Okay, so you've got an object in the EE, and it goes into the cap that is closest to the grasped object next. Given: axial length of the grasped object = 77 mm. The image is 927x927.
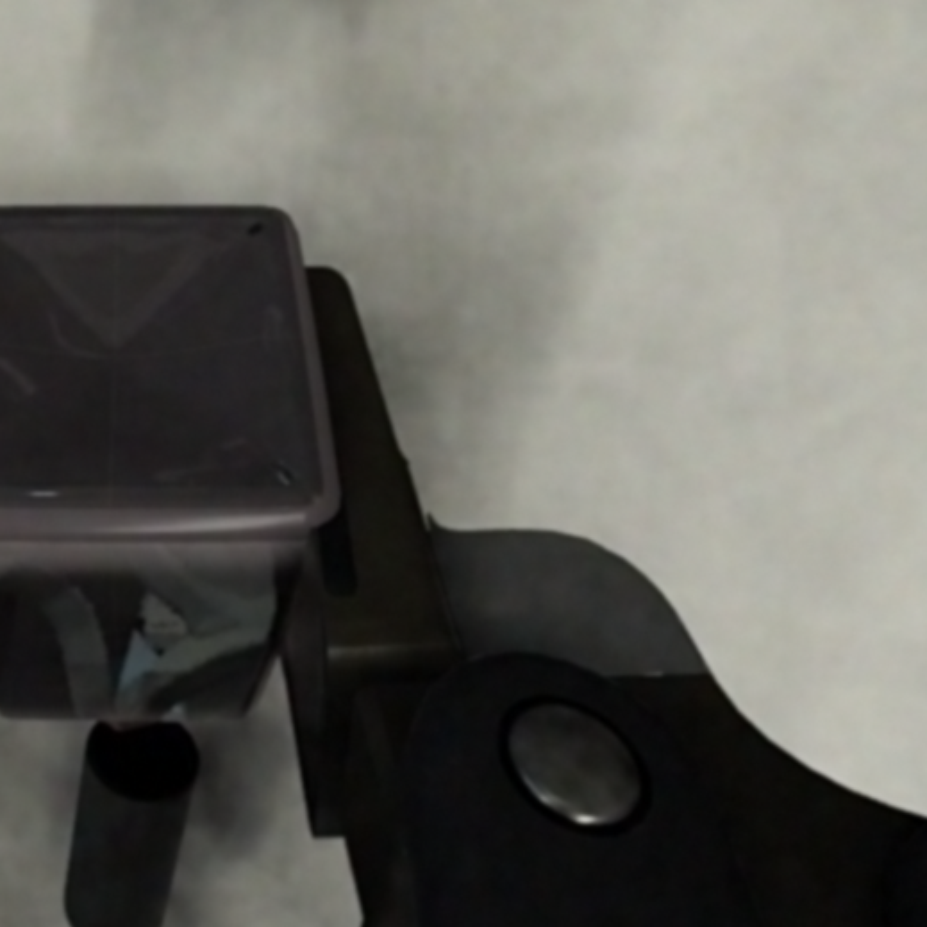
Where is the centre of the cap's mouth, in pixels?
(142, 751)

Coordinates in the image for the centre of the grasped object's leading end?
(127, 683)

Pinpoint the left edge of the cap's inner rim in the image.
(94, 740)

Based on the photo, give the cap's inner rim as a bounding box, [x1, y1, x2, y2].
[94, 712, 190, 794]

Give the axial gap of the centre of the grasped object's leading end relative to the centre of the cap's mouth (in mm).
13

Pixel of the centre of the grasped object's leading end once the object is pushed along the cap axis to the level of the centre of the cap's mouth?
(116, 749)

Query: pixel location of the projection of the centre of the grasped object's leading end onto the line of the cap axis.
(155, 685)

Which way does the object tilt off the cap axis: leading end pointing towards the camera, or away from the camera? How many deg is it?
29° away

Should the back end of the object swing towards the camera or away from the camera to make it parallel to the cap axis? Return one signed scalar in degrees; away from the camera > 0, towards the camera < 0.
29

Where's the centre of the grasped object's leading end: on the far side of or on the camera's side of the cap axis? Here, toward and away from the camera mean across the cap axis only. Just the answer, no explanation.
camera's side

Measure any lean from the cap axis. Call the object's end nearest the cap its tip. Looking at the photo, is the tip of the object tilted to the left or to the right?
To the right.
